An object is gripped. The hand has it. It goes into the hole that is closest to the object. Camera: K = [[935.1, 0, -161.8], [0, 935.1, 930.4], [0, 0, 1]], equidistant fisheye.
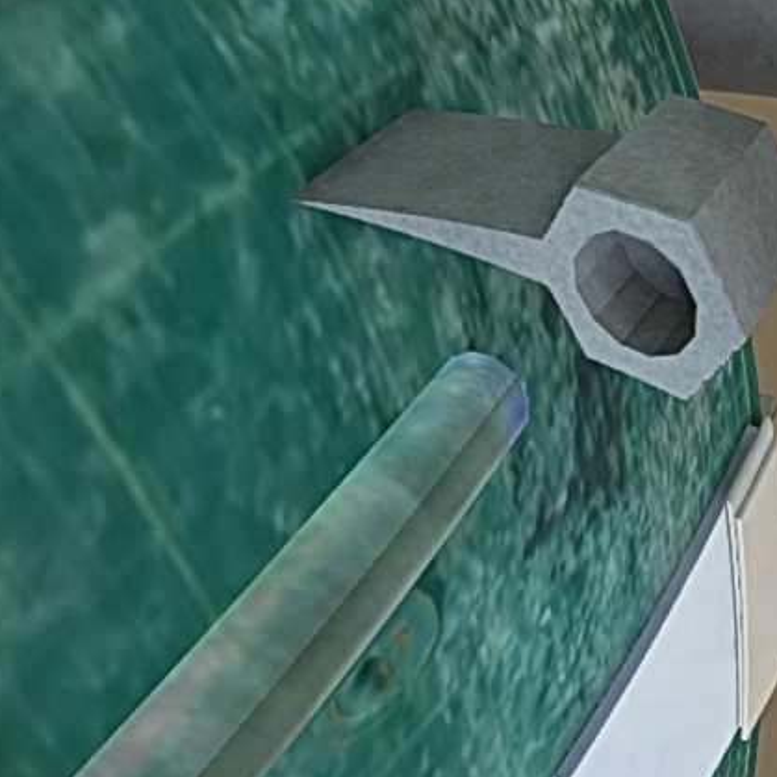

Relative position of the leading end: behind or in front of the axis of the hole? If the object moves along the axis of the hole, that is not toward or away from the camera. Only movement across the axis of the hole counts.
Behind
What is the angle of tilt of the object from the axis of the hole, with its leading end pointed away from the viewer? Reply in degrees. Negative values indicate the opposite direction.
13.1
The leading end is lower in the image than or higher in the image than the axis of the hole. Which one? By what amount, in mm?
Higher, 4.4 mm
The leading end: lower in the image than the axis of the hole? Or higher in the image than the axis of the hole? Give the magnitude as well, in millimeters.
Higher, 4.4 mm
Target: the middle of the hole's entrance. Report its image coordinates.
[634, 294]
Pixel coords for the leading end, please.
[489, 390]
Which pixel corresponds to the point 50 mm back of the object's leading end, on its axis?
[228, 712]
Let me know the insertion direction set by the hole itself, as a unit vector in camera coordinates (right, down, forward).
[0.71, -0.69, -0.16]
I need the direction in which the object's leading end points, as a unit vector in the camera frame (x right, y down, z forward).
[0.69, -0.72, 0.08]
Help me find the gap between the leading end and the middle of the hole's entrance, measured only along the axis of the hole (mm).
25.0 mm
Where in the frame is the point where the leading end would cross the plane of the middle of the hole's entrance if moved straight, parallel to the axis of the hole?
[587, 283]
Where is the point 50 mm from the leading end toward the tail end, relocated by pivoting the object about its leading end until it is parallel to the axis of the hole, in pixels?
[163, 727]
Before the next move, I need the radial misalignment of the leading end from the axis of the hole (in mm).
5.9 mm
